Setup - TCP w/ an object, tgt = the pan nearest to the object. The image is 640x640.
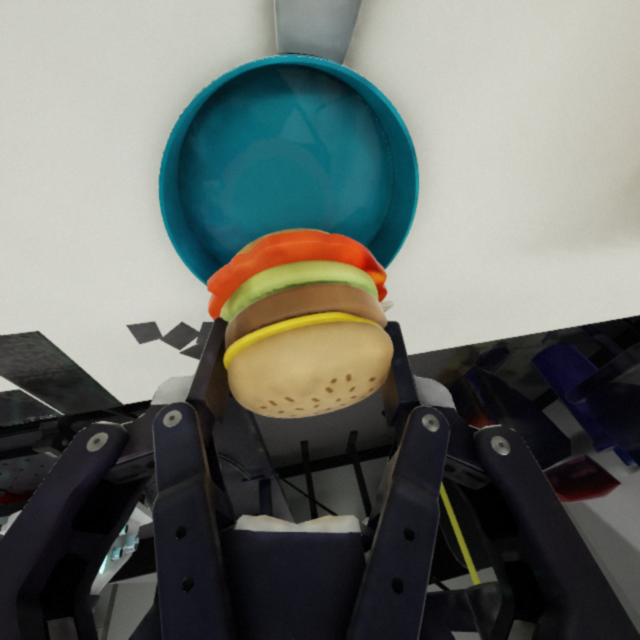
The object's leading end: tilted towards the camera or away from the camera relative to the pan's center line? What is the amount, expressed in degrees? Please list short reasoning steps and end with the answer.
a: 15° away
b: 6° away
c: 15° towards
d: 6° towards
If it were straight, the object would be seen about 38° from end-on
It's seen about 53° from end-on
Its rear end leans 53 - 38 = 15° away from the camera, so its leading end points towards the camera
Answer: c

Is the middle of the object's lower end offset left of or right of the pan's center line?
left

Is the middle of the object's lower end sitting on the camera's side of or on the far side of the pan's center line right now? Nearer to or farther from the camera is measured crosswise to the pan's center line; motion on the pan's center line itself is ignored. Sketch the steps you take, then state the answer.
Leading end at (292, 273), pan at (299, 226)
Gap along the axis ≈ 11.1 mm
Pushed straight in, it lands at (289, 259)
Its miss has a component of 30.3 px away from the camera
Scale that way ≈ 1.8 px/mm
Offset = 30.3 / 1.8 = 16.8 mm
Answer: far side
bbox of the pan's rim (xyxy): [164, 62, 414, 310]
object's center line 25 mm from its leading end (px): (301, 318)
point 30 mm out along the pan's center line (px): (310, 265)
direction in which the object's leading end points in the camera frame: [-0.20, -0.87, 0.45]
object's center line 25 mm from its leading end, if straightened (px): (299, 309)
